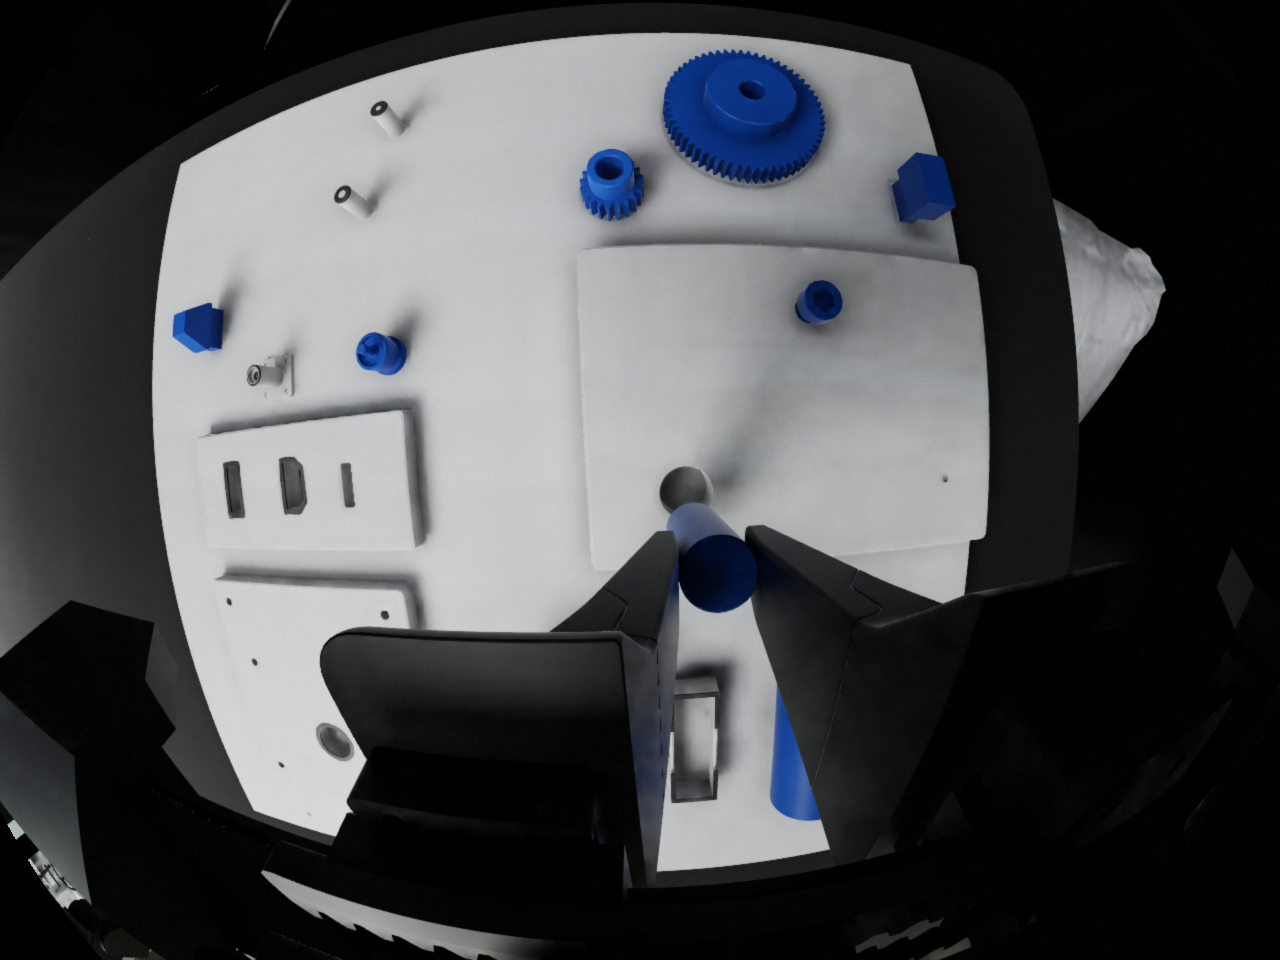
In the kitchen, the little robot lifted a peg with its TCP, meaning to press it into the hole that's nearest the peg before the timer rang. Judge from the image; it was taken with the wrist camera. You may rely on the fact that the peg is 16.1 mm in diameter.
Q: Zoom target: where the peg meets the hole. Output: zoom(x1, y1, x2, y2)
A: zoom(590, 410, 810, 630)
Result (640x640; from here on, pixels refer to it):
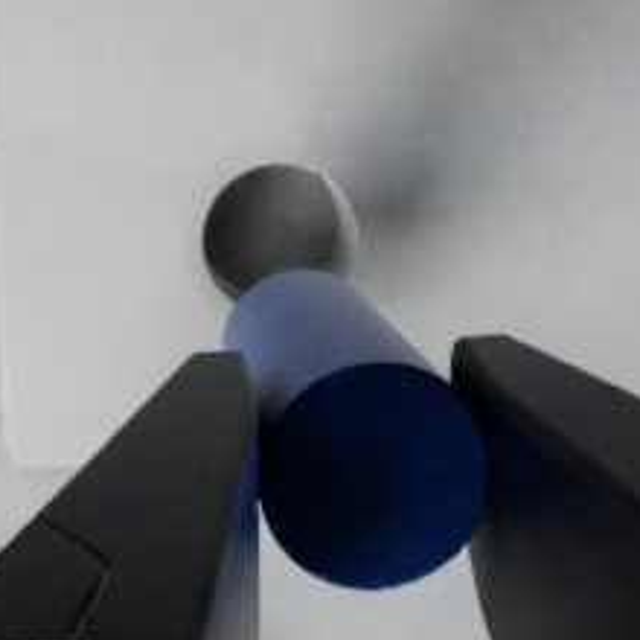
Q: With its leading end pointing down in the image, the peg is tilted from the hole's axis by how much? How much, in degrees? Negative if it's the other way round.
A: 1.5
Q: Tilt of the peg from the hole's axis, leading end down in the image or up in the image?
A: down
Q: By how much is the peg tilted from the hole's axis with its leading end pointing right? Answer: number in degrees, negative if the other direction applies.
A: 0.3
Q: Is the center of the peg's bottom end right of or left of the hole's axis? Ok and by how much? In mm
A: right, 0.9 mm
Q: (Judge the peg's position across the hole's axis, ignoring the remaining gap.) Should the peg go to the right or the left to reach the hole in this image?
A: The left
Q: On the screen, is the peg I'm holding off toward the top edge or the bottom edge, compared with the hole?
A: bottom
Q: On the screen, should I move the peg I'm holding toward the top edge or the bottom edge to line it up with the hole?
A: top
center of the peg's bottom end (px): (301, 348)
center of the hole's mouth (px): (280, 240)
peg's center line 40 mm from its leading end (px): (358, 445)
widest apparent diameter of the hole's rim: 154 px
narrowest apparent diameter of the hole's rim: 150 px
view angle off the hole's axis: 9.5°
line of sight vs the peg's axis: 12.1°
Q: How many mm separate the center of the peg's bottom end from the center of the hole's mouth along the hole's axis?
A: Can't tell exactly from nearly end-on: roughly 3 to 20 mm. A look from the side would settle it.
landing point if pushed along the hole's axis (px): (287, 322)
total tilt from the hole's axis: 1.6°
